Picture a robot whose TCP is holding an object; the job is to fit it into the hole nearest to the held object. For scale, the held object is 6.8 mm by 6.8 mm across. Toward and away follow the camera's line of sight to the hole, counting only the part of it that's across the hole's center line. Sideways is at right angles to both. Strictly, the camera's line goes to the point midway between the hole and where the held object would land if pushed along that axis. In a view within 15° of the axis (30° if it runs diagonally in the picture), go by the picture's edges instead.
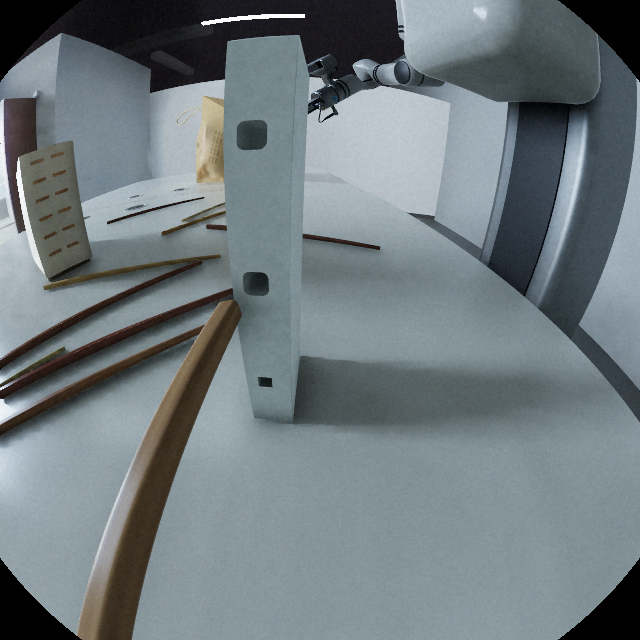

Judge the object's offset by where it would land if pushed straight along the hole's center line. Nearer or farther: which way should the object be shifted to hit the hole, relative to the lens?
Nearer
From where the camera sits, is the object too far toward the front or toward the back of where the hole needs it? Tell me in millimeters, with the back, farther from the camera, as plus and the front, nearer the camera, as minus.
+10 mm
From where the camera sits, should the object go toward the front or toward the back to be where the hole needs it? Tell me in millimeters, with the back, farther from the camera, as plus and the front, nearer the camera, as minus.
-10 mm
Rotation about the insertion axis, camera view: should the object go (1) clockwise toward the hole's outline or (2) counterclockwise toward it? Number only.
1
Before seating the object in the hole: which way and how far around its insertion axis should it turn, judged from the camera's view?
clockwise 13°
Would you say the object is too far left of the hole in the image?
Yes
